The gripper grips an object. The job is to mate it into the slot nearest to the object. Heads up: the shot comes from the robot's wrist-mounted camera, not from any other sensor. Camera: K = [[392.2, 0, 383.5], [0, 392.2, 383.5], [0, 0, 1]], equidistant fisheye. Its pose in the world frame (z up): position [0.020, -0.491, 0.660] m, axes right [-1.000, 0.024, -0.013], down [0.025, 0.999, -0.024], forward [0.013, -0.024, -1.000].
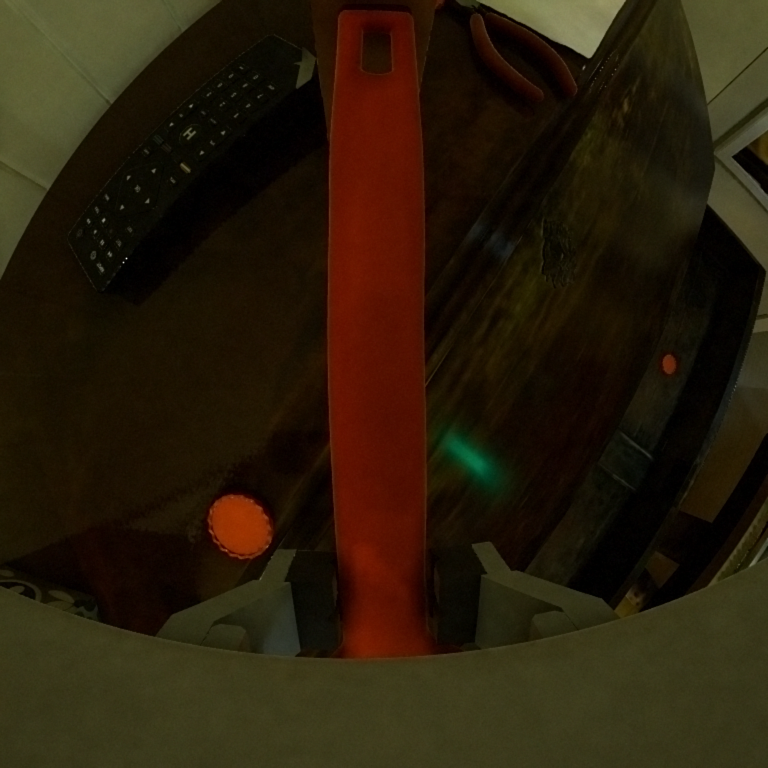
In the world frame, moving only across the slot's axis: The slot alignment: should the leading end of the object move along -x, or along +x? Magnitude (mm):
0.3 mm +x
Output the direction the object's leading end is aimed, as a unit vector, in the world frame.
[-0.01, -1.00, 0.01]
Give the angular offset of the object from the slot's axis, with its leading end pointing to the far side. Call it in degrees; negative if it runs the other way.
-1
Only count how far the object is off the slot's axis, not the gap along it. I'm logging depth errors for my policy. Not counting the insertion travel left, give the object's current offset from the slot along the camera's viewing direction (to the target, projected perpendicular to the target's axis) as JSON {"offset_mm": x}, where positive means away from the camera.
{"offset_mm": -4.4}
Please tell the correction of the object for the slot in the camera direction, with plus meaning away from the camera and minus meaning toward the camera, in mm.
+4.4 mm
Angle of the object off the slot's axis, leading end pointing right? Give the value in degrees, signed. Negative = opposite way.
0
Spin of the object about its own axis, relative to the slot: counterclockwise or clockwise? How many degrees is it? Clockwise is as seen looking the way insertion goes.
2 degrees clockwise
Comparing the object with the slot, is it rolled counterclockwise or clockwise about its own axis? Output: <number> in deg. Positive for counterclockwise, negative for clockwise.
-2
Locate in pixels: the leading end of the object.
(375, 14)
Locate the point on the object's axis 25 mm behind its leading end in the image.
(376, 62)
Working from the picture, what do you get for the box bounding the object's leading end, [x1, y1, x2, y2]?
[339, 7, 412, 22]
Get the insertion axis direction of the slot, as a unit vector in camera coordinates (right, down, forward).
[-0.02, -1.00, 0.02]
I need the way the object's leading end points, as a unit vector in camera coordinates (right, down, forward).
[-0.02, -1.00, 0.01]
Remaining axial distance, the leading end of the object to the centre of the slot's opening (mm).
7.7 mm
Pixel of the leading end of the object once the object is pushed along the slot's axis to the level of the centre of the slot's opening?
(375, 3)
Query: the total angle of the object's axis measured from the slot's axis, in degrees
1
